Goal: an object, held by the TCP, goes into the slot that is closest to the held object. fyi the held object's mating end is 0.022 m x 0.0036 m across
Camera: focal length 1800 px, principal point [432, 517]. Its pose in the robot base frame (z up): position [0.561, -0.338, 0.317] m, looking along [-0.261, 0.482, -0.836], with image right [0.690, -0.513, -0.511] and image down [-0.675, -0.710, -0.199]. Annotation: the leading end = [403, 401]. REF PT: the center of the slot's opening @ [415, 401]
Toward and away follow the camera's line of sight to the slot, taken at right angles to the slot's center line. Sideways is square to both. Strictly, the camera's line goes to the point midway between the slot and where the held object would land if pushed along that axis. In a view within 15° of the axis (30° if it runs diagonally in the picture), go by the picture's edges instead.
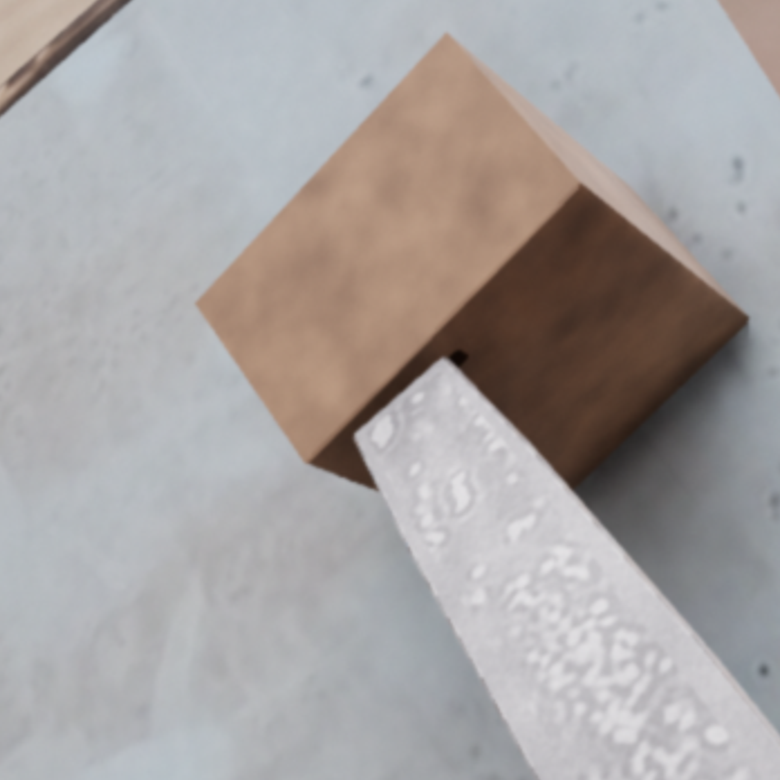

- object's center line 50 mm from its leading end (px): [530, 580]
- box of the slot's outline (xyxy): [360, 348, 470, 452]
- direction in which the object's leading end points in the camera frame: [-0.36, -0.54, 0.76]
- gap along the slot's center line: 0.003 m
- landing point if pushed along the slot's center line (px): [392, 387]
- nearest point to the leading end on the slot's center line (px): [425, 414]

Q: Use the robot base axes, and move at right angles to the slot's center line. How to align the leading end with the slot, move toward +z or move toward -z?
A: -z

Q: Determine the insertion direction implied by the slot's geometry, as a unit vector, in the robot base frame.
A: [0.00, 1.00, 0.00]

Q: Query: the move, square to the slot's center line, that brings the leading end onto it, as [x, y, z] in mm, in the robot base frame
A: [-0.4, 0.0, -7.4]

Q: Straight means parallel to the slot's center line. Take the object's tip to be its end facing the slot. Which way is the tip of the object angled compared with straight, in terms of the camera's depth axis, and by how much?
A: Away from the camera, 21°

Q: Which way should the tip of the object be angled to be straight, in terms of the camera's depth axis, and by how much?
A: Toward the camera, 21°

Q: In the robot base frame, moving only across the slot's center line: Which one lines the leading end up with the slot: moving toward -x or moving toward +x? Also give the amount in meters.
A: 0.000 m

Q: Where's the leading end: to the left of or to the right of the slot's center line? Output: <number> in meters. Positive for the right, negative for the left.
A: -0.002

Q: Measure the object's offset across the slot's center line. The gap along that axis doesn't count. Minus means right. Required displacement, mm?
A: -2 mm

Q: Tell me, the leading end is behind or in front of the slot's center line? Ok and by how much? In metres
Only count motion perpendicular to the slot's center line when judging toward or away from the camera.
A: in front, 0.007 m

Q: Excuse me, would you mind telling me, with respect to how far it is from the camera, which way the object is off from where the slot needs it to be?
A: Too near the camera

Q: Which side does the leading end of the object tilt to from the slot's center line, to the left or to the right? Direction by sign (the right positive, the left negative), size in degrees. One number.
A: 1

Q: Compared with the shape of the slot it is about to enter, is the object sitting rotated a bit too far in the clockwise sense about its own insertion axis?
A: Yes

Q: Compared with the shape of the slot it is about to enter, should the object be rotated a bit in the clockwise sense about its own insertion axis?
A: No
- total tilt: 21 deg
